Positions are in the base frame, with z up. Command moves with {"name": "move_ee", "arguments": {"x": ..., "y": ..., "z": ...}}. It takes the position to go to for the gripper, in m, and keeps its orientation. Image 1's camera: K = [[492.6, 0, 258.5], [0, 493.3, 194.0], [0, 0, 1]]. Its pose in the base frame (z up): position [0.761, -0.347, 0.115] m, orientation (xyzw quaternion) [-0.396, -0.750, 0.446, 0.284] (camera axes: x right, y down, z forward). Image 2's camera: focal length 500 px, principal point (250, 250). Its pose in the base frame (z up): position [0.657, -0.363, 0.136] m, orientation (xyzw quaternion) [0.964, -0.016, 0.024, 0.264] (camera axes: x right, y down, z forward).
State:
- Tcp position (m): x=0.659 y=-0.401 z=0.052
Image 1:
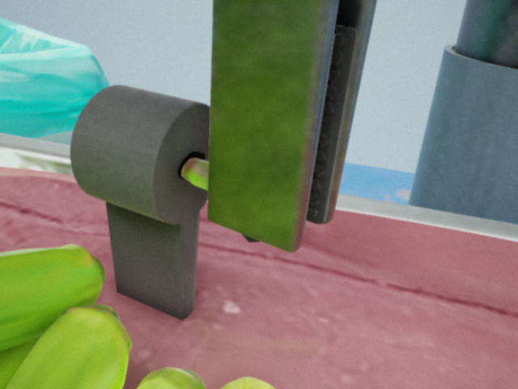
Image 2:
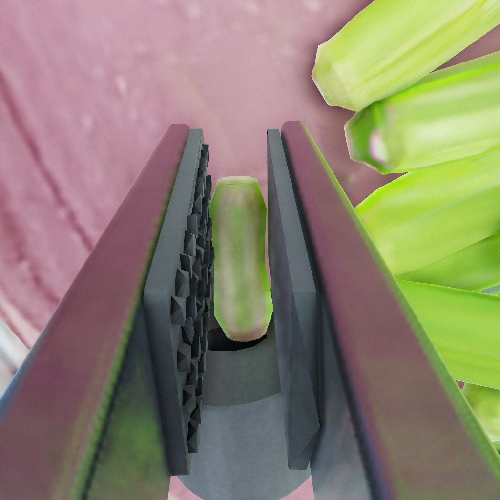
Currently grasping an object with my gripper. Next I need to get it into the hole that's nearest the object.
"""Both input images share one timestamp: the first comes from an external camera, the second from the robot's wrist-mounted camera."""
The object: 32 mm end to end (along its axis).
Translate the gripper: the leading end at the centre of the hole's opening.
{"name": "move_ee", "arguments": {"x": 0.656, "y": -0.402, "z": 0.052}}

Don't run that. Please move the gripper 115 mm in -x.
{"name": "move_ee", "arguments": {"x": 0.544, "y": -0.401, "z": 0.052}}
